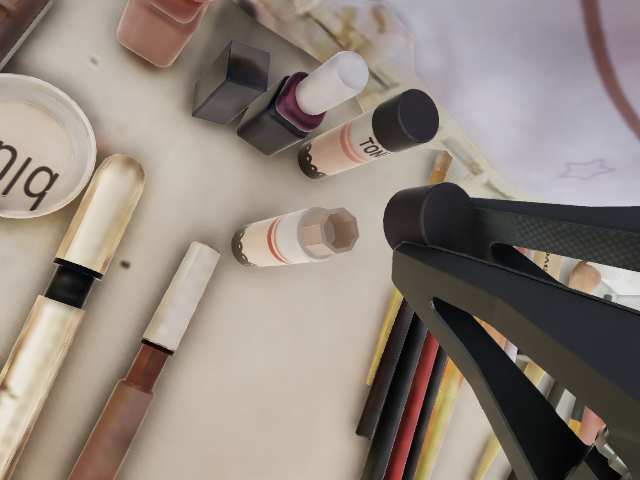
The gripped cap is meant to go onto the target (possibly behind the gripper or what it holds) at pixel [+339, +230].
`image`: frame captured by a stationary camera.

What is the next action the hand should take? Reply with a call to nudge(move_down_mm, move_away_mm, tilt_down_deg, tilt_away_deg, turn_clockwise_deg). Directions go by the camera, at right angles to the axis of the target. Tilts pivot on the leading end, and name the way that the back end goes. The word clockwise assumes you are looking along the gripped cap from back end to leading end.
nudge(-1.5, -5.3, -3, 1, 0)
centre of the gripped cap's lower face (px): (409, 223)
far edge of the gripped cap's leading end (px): (436, 219)
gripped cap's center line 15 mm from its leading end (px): (448, 221)
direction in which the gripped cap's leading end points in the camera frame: [-0.50, 0.02, 0.87]
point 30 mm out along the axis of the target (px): (400, 219)
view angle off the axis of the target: 33 degrees
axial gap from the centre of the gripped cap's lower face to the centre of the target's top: 28 mm
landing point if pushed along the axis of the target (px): (354, 232)
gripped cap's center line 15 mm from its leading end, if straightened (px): (448, 217)
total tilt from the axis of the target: 4 degrees
